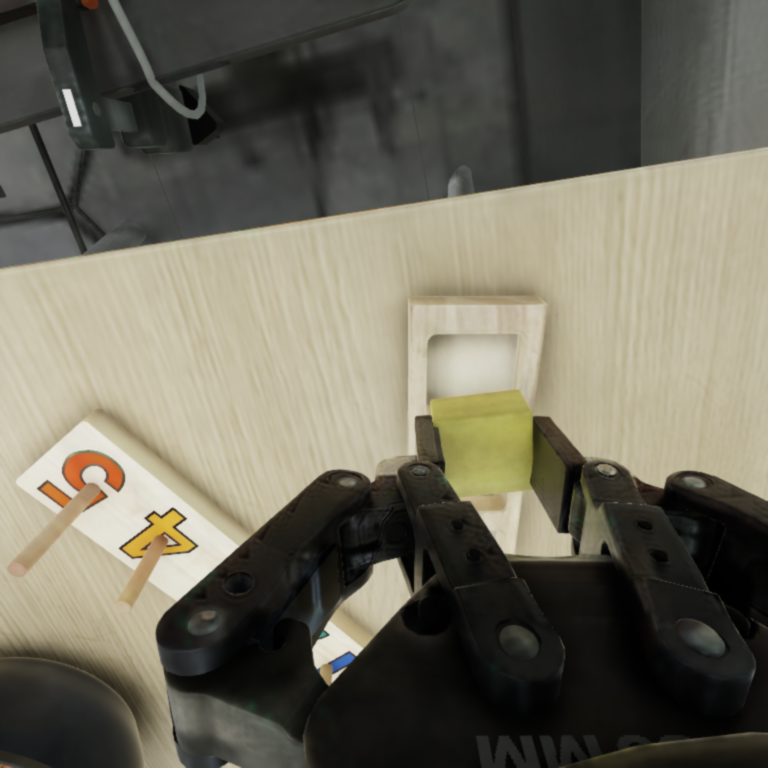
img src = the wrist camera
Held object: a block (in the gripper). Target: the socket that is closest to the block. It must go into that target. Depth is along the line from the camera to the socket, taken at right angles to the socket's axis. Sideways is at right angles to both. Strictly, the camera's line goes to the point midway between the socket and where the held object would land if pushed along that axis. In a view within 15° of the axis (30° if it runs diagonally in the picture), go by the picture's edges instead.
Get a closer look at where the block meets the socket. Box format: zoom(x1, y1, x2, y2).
zoom(360, 290, 570, 500)
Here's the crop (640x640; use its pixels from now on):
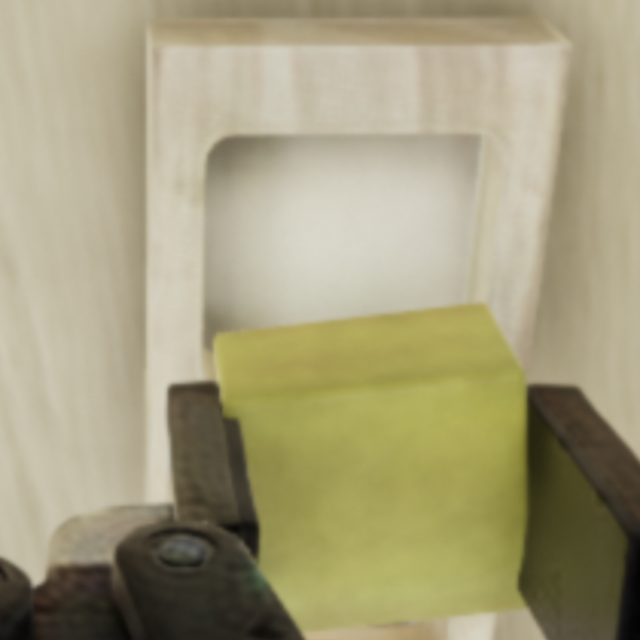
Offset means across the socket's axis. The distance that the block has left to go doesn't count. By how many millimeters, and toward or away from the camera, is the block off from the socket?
3.3 mm away from the camera.
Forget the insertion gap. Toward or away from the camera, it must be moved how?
Toward the camera
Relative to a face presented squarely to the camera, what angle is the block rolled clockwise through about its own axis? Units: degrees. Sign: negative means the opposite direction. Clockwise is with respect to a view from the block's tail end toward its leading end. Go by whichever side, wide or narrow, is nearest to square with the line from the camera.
11
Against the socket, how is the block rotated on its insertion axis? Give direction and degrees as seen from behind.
Anticlockwise 8°
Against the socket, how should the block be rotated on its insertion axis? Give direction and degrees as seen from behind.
Clockwise 8°
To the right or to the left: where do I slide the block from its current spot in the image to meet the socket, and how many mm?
To the right, 6.1 mm
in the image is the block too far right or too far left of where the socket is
too far left
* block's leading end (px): [356, 430]
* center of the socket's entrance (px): [346, 268]
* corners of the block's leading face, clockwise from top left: [211, 330], [488, 297], [494, 524], [236, 552]
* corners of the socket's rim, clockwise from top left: [206, 135], [509, 134], [476, 391], [196, 393]
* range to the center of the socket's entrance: 20.7 cm
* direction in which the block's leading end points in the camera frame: [0.02, -0.42, 0.91]
